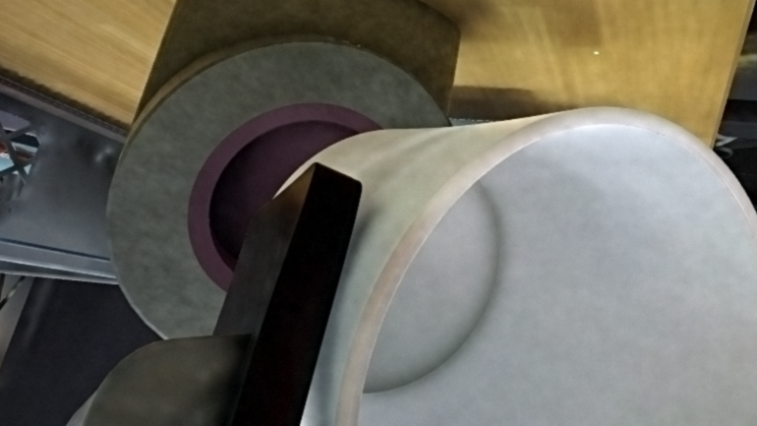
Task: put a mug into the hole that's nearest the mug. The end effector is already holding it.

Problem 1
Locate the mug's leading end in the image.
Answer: [388, 261]
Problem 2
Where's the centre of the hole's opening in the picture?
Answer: [308, 207]
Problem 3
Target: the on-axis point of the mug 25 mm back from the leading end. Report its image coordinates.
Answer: [430, 283]
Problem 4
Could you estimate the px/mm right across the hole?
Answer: 2.8
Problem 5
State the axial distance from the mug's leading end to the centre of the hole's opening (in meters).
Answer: 0.0969
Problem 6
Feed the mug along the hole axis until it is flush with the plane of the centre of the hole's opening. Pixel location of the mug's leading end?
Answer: [316, 162]
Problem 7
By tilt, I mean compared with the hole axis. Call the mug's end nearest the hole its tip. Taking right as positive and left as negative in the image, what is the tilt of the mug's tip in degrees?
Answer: -4.9°
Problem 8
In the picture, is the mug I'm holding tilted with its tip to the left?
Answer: Yes
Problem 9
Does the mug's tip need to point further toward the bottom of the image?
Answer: No
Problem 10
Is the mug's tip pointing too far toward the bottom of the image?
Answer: Yes
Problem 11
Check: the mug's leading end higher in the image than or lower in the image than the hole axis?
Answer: Higher
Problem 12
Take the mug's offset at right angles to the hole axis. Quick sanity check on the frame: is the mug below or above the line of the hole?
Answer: Above
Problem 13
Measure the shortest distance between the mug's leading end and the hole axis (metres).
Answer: 0.0169
